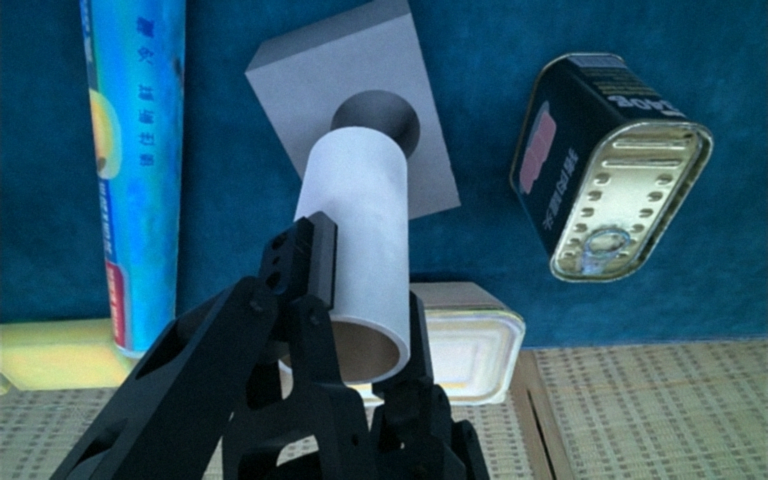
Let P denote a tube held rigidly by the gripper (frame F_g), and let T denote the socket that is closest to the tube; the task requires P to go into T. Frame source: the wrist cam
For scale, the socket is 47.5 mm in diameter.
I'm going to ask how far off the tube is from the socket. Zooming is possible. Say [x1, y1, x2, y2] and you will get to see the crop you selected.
[180, 0, 630, 450]
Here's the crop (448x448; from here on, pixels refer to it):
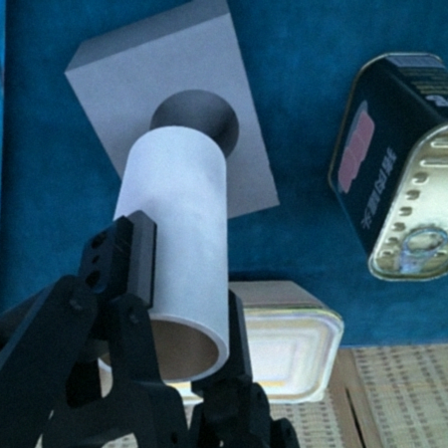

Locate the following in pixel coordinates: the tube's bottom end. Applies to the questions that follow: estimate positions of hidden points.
[176, 168]

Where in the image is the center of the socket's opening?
[194, 132]

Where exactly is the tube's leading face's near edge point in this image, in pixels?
[175, 125]

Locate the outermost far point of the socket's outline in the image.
[194, 171]

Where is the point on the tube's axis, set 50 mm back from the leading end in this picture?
[168, 246]

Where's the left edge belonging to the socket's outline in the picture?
[149, 132]

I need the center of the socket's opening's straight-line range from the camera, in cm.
23.8 cm

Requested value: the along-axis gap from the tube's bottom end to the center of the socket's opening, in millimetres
32.8 mm

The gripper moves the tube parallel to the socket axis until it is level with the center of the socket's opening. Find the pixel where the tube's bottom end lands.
[177, 135]

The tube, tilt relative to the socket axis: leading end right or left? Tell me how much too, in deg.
right, 3°

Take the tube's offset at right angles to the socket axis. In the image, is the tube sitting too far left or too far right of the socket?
Left

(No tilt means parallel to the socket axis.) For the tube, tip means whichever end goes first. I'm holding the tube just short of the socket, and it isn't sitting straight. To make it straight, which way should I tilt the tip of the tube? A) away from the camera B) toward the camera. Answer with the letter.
A

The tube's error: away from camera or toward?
Away from the camera.

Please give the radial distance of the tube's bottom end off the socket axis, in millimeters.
9.2 mm
